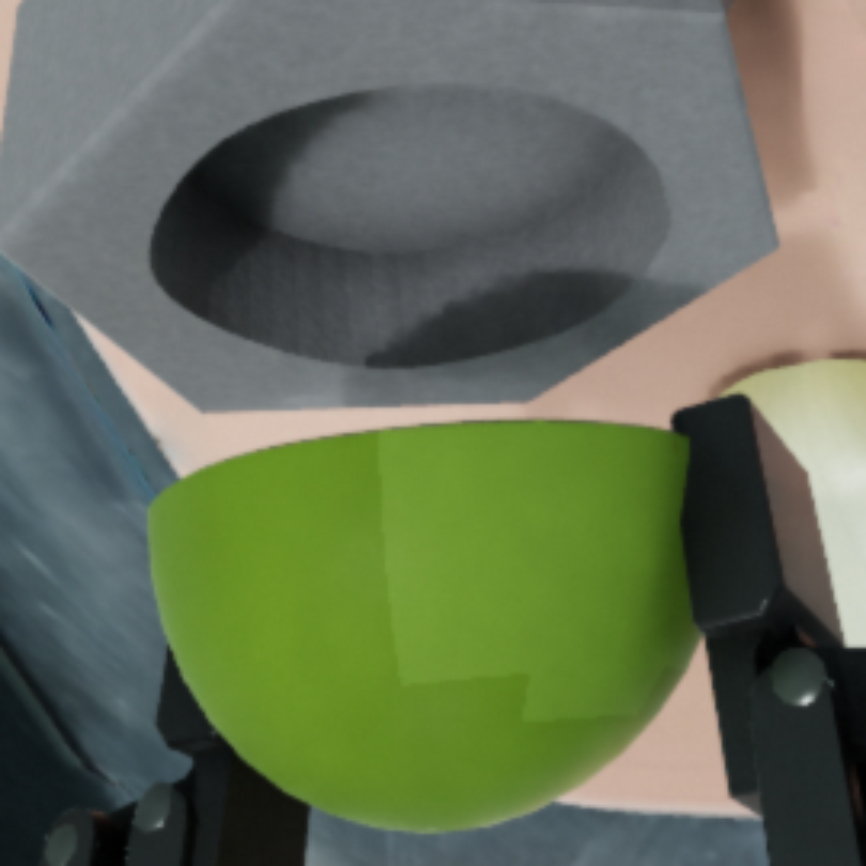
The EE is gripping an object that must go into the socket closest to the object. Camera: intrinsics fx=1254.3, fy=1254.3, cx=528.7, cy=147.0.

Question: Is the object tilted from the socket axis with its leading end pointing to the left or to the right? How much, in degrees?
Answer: 3° right
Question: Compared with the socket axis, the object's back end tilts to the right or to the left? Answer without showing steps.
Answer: Left
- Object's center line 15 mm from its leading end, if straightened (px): [465, 648]
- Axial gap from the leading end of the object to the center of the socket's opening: 27.0 mm
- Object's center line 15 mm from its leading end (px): [457, 655]
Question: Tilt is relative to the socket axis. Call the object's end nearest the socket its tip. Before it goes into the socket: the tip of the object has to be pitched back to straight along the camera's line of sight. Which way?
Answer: Away from the lens
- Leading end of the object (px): [446, 491]
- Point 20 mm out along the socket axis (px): [440, 416]
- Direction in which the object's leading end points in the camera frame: [-0.10, -0.89, 0.45]
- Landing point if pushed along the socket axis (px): [418, 260]
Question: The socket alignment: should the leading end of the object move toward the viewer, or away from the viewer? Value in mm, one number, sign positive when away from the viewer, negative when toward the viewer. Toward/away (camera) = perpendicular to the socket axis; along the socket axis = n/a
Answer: -2.2
